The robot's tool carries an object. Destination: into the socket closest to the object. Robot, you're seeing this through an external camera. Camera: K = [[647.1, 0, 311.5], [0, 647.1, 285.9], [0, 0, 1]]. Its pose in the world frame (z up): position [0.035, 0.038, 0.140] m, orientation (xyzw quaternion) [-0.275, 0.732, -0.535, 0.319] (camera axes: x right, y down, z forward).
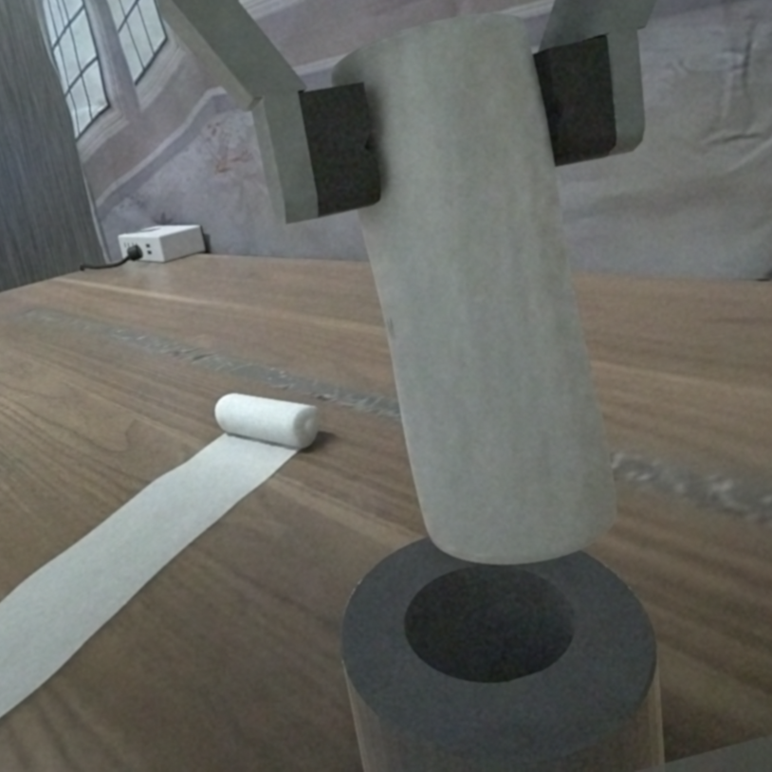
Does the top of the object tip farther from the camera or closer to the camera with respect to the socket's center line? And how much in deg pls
8 degrees farther
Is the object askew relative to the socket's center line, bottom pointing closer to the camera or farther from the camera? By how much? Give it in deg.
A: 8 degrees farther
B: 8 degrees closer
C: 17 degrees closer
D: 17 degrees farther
B
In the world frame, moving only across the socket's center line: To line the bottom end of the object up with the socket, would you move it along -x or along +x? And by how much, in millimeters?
12.1 mm +x
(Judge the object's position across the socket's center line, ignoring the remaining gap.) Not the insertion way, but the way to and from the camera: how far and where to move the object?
9.7 mm farther from the camera
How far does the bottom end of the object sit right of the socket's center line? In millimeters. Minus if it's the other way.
7.8
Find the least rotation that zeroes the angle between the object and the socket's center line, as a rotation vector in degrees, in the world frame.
[-4, -8, 0]
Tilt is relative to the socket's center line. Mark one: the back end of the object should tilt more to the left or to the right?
right
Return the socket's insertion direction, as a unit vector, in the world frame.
[0.00, 0.00, -1.00]
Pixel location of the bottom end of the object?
(519, 520)
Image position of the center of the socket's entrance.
(487, 617)
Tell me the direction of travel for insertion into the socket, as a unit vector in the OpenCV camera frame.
[0.17, 0.96, 0.22]
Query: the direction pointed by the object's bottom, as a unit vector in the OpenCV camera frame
[0.21, 0.97, 0.08]
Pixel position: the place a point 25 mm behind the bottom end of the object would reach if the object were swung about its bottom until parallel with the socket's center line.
(503, 381)
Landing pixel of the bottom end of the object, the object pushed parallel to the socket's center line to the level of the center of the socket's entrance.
(535, 657)
